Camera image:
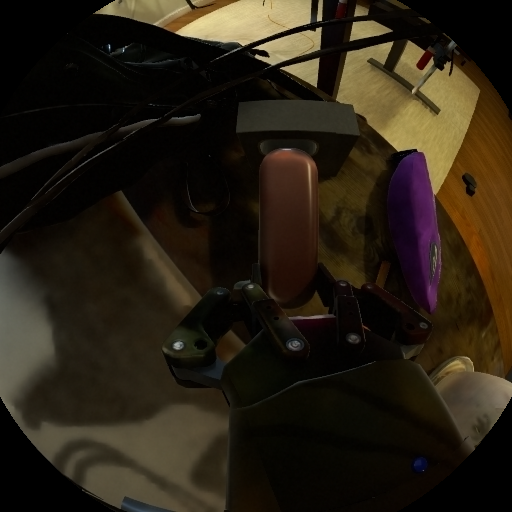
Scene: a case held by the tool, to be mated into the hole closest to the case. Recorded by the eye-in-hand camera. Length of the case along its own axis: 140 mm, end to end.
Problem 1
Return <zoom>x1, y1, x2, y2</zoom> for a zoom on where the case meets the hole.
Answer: <zoom>180, 70, 470, 360</zoom>
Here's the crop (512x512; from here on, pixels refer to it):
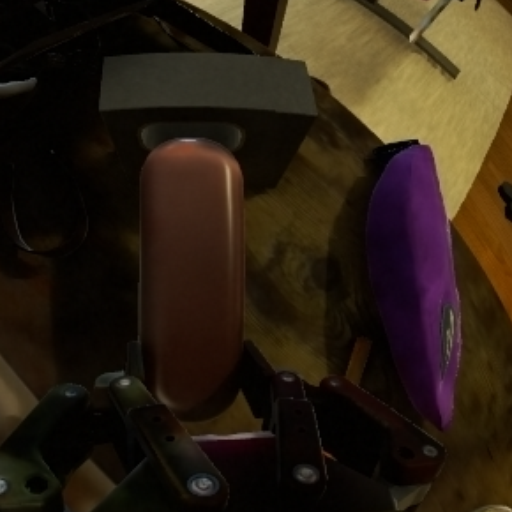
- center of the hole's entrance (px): (191, 138)
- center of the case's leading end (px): (190, 142)
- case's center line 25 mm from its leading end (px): (191, 188)
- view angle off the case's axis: 65.5°
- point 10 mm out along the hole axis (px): (191, 153)
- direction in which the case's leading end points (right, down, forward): [0.01, -1.00, -0.10]
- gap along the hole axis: 11.0 mm
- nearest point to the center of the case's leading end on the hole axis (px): (191, 155)
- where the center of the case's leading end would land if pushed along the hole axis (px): (190, 125)
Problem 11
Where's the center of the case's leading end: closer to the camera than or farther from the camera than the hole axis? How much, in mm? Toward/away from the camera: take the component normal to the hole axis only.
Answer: 14.0 mm closer
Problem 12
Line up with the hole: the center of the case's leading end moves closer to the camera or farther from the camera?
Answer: farther
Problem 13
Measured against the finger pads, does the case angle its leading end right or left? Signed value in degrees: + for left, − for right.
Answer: -1.2
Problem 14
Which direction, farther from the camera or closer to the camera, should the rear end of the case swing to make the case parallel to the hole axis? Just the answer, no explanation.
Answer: closer
